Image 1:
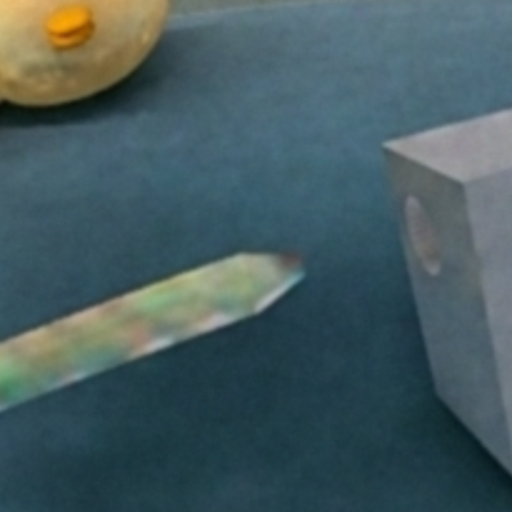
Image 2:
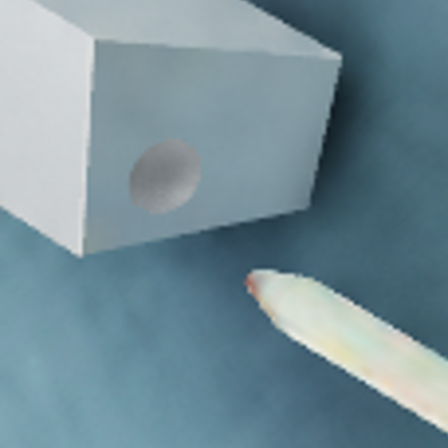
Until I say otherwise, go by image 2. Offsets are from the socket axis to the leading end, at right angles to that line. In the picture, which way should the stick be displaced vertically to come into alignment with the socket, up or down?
Up
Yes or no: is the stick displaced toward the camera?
No
